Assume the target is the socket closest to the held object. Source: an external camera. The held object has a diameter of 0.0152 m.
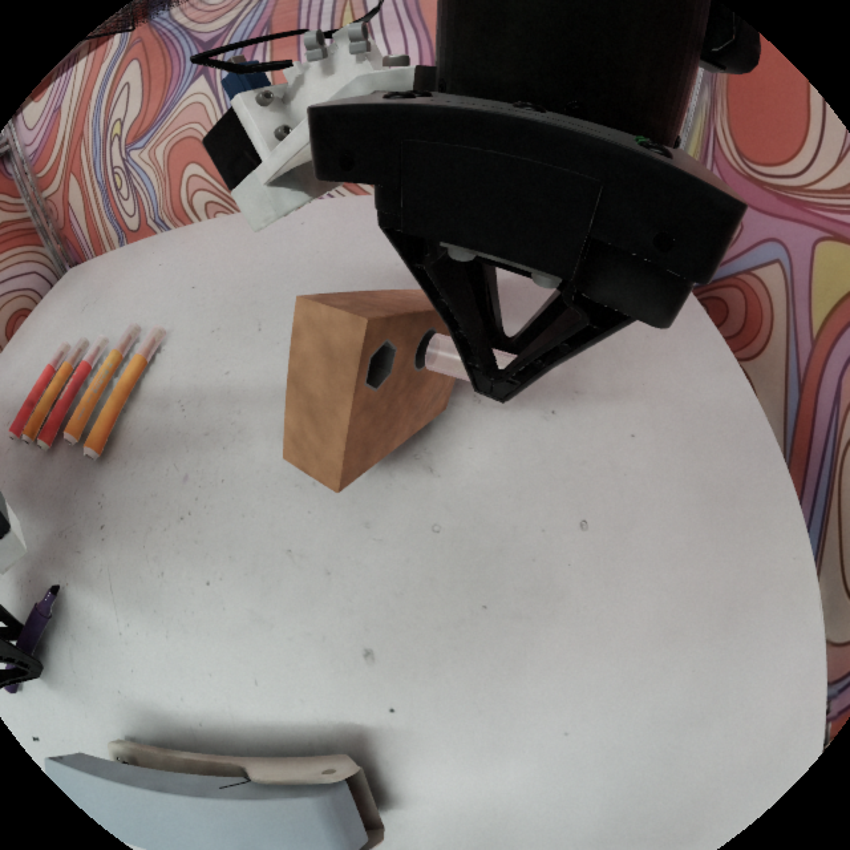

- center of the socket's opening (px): (425, 349)
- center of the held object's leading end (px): (433, 351)
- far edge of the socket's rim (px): (432, 352)
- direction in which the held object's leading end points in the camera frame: [-0.90, -0.31, 0.31]
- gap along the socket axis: 0.0031 m
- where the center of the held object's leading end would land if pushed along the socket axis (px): (426, 348)
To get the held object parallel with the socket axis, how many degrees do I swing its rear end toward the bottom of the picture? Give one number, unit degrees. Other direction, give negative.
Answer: 6
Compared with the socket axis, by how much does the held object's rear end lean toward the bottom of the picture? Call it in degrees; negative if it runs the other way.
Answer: -6
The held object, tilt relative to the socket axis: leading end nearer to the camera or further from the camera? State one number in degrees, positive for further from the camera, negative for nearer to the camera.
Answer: 0
